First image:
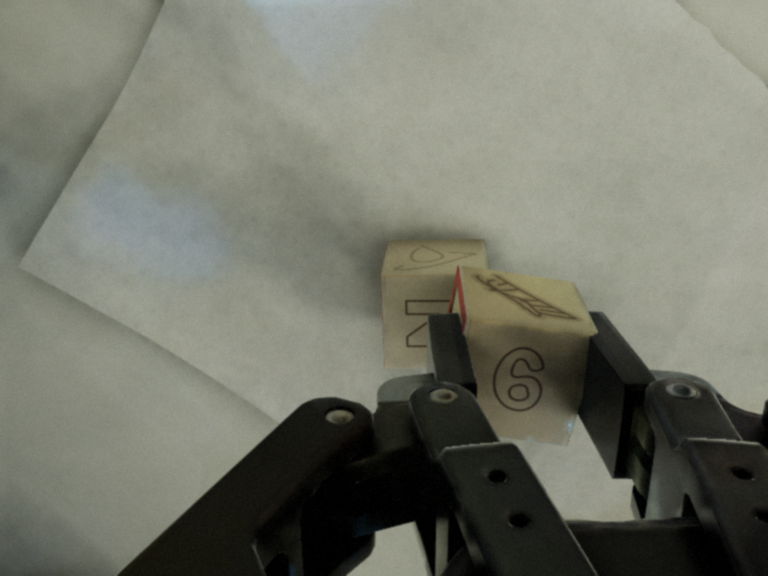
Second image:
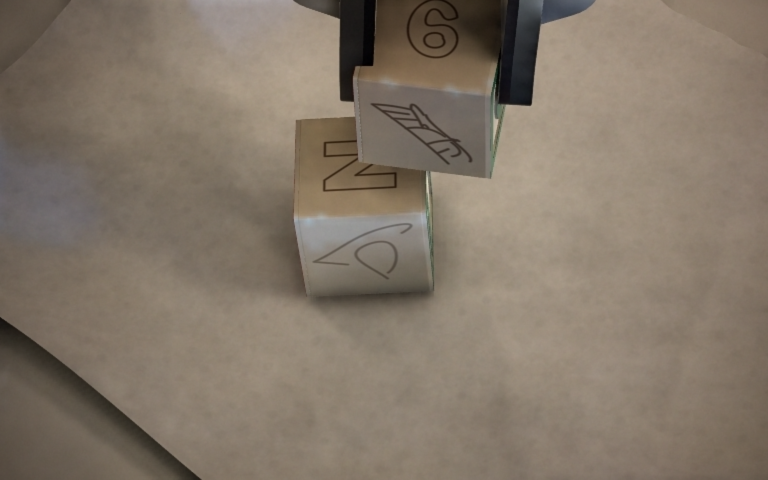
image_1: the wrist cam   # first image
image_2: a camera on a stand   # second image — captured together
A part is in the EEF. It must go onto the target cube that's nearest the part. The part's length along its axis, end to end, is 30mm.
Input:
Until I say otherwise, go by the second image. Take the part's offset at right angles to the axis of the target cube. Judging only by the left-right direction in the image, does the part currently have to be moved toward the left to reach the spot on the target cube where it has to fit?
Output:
Yes

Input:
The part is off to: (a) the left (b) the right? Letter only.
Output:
b

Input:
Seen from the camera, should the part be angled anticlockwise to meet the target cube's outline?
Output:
Yes

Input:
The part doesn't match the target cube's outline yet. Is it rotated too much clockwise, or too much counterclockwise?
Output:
It's rotated too much clockwise.

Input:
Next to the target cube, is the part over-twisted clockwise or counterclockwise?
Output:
clockwise

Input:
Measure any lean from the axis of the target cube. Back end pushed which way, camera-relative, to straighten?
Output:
Away from the camera.

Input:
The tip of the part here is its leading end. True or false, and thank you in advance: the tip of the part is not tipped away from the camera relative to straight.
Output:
False

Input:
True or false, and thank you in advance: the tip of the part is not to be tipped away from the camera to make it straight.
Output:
True

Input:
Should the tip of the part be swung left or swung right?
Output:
It should be swung right.

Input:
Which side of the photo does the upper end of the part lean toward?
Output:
The right.

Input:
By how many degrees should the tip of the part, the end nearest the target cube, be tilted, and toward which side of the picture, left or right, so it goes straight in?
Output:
2° to the right

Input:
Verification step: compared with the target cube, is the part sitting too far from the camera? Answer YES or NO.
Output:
YES

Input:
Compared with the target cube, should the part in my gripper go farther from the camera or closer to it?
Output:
It should go closer to the camera.

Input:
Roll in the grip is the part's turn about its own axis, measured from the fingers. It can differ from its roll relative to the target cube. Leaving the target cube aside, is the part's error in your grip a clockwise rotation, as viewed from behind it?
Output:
Yes

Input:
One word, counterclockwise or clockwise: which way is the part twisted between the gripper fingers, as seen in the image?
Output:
clockwise
